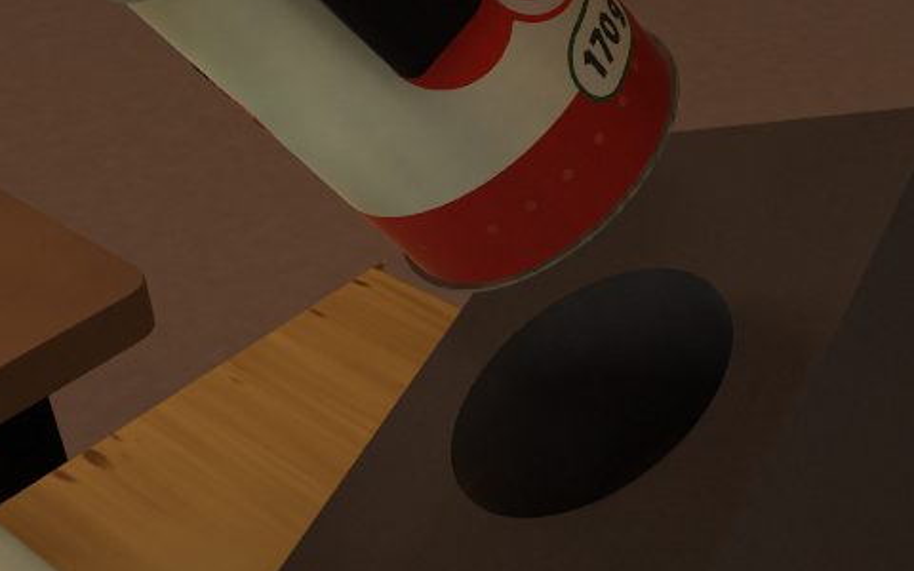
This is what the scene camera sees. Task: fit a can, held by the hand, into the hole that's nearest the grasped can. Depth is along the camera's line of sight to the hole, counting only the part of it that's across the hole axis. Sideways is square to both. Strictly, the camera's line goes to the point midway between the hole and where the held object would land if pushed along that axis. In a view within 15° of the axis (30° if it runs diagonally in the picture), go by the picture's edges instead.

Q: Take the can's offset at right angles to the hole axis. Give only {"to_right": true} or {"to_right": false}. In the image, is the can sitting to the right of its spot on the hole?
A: {"to_right": true}
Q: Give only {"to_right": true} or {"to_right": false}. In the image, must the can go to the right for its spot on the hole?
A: {"to_right": false}
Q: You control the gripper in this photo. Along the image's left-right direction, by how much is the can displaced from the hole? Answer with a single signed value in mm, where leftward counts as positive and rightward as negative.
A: -13.3 mm
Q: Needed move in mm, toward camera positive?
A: 4.2 mm
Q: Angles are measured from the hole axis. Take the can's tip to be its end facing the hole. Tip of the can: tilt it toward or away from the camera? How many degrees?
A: Toward, 8°
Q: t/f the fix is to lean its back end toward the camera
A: false
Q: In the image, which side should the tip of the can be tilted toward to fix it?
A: Left
